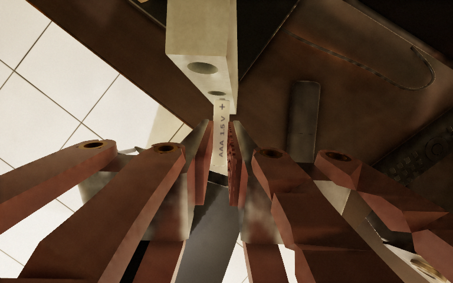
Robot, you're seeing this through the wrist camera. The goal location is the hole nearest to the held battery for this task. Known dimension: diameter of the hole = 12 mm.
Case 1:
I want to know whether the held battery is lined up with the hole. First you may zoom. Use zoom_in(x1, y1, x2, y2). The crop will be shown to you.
zoom_in(170, 60, 270, 160)
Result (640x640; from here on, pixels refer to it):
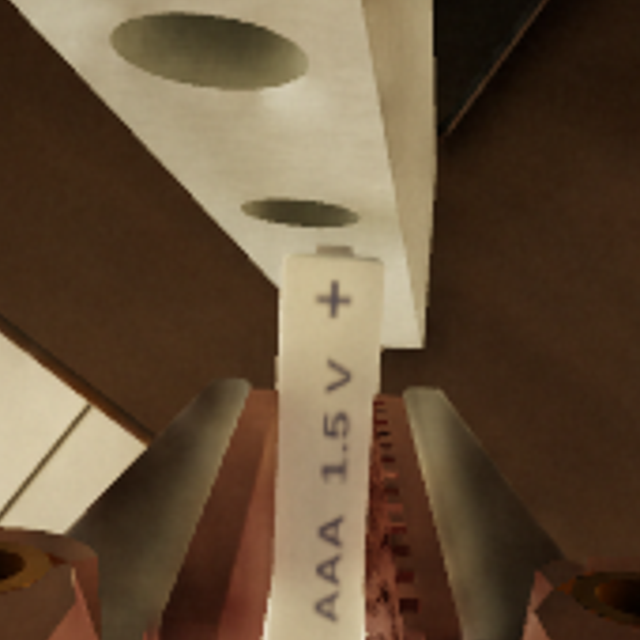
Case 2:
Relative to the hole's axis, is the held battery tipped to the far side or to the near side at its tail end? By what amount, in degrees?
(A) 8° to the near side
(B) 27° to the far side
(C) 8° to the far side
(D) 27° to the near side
C
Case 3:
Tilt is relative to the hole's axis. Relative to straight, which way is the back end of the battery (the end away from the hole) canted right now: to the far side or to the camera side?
Far side
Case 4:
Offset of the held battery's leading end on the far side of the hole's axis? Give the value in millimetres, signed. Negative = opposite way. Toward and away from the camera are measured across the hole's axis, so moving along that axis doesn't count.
-1.0
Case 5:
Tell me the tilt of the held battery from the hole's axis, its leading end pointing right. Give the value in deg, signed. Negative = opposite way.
-1
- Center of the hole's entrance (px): [300, 213]
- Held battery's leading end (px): [335, 245]
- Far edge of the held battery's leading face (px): [333, 248]
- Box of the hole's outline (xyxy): [240, 198, 360, 227]
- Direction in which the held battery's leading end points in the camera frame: [0.06, -0.98, -0.20]
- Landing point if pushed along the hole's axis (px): [337, 214]
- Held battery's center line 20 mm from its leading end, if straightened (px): [321, 447]
